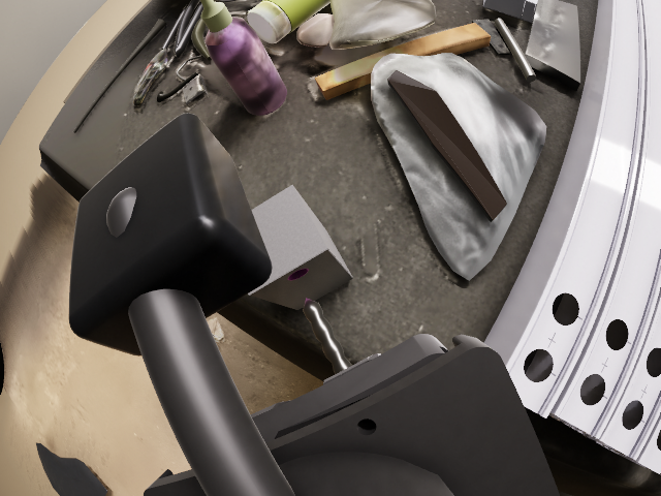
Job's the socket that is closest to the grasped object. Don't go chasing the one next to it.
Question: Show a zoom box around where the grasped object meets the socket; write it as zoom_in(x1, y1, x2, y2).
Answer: zoom_in(240, 220, 360, 340)
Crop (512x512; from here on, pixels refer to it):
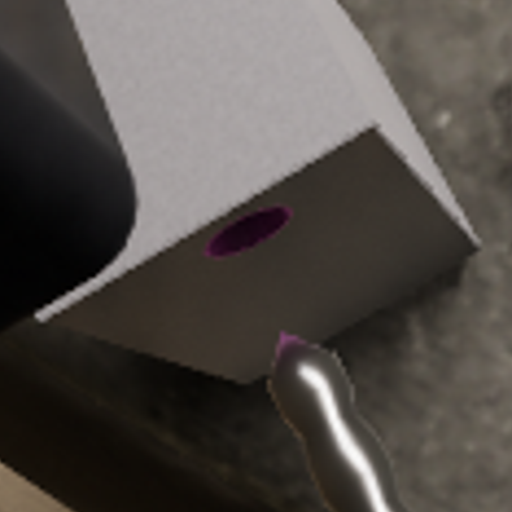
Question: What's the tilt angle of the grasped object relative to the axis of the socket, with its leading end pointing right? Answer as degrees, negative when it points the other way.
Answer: 0
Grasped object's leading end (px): [281, 331]
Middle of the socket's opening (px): [248, 232]
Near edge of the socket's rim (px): [241, 218]
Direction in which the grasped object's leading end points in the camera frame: [-0.46, -0.81, 0.36]
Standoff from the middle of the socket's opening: 0.0139 m
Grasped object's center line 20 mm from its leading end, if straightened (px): [352, 470]
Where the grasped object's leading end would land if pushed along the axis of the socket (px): [235, 238]
